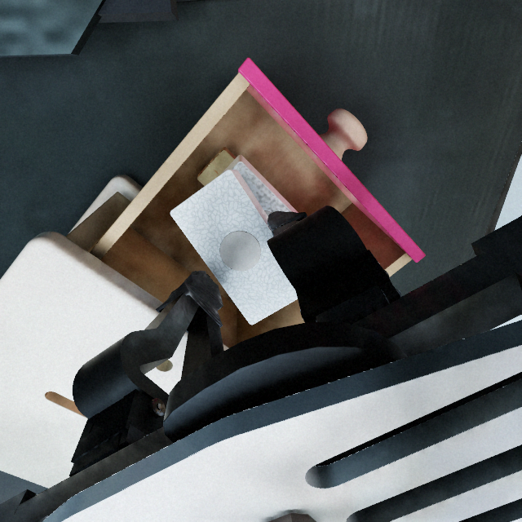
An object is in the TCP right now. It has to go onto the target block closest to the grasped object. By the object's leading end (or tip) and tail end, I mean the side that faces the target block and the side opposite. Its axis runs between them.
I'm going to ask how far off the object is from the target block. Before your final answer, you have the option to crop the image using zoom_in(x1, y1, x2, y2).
zoom_in(100, 10, 380, 290)
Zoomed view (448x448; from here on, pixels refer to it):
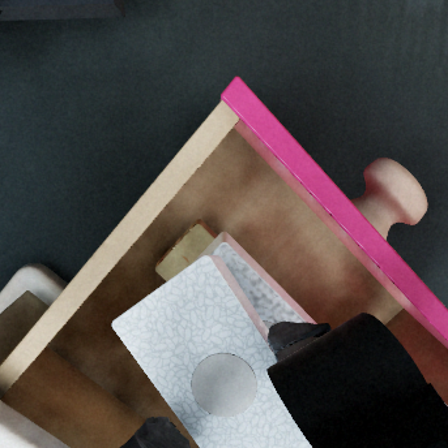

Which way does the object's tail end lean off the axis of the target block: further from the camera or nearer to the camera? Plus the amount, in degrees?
nearer, 13°

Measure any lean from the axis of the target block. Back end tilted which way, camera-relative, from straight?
Toward the camera.

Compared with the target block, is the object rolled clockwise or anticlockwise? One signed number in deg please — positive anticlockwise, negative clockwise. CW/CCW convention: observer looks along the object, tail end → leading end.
-11

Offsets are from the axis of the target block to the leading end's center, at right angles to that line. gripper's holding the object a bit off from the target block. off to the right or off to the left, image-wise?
to the left

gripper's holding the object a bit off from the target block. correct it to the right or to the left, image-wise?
to the right

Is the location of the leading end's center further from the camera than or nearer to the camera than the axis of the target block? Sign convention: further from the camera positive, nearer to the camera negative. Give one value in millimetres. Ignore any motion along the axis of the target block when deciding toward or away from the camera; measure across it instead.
3.7

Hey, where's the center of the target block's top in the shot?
[260, 349]

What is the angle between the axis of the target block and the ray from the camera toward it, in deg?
22°

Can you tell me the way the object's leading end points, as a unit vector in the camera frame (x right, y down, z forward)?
[0.08, -0.26, 0.96]

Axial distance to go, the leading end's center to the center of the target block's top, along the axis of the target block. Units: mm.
9.3 mm
